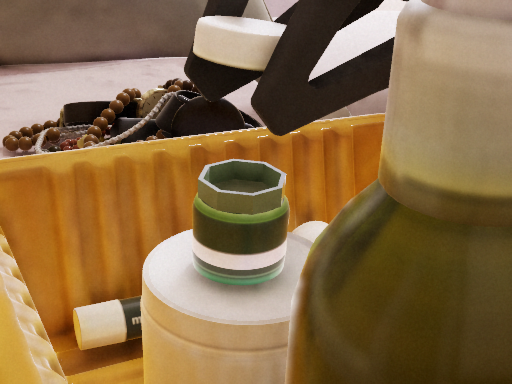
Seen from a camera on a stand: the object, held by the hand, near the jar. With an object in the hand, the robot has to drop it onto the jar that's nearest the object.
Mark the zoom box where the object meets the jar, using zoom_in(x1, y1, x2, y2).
zoom_in(120, 0, 390, 270)
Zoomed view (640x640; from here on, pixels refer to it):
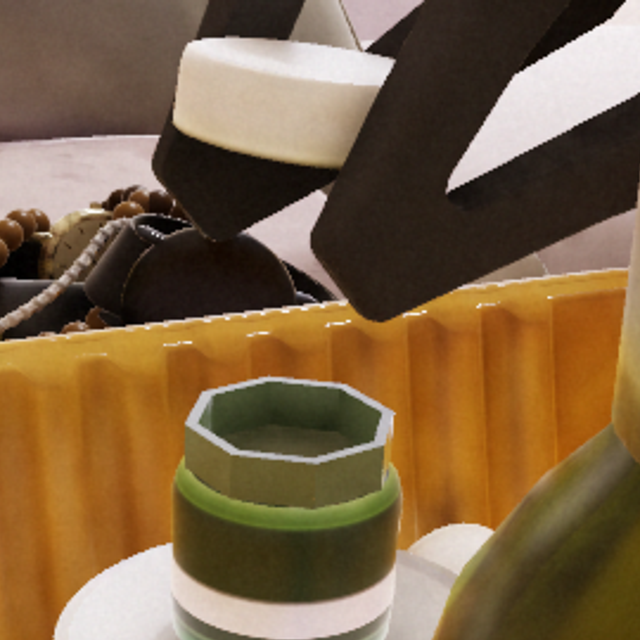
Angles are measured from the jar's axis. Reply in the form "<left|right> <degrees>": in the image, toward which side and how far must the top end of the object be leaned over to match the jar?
left 5.4
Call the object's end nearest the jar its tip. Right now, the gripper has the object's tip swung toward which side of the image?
Left
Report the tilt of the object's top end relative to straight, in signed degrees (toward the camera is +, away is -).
-4.5°
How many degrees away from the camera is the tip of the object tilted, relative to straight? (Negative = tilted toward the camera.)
-4.5°
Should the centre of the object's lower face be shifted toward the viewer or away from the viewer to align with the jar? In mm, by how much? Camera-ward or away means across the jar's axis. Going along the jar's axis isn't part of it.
toward, 2.9 mm
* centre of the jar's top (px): [291, 416]
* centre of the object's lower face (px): [307, 142]
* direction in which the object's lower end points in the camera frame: [-0.13, 0.93, 0.36]
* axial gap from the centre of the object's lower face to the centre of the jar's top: 34.2 mm
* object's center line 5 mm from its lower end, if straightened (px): [308, 100]
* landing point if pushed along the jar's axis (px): [297, 407]
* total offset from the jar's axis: 3.0 mm
